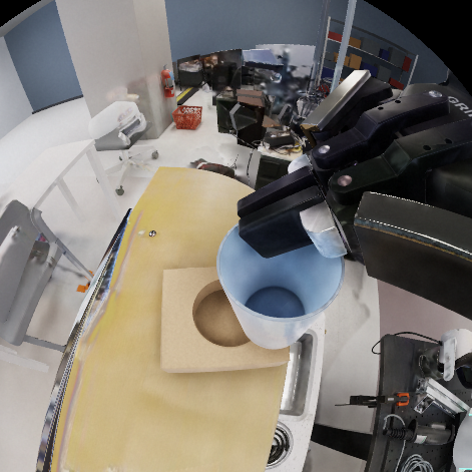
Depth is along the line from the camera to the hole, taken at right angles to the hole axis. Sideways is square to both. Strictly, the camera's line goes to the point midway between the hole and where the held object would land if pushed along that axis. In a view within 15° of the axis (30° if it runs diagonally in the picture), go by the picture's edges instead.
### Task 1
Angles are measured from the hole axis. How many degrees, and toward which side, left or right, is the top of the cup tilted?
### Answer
10.1 degrees, left
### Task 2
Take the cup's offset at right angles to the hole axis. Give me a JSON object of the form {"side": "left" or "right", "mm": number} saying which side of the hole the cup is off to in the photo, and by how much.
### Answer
{"side": "right", "mm": 27.2}
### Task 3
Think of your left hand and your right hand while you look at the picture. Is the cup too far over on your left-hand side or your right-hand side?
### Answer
It's too far over on the right-hand side.
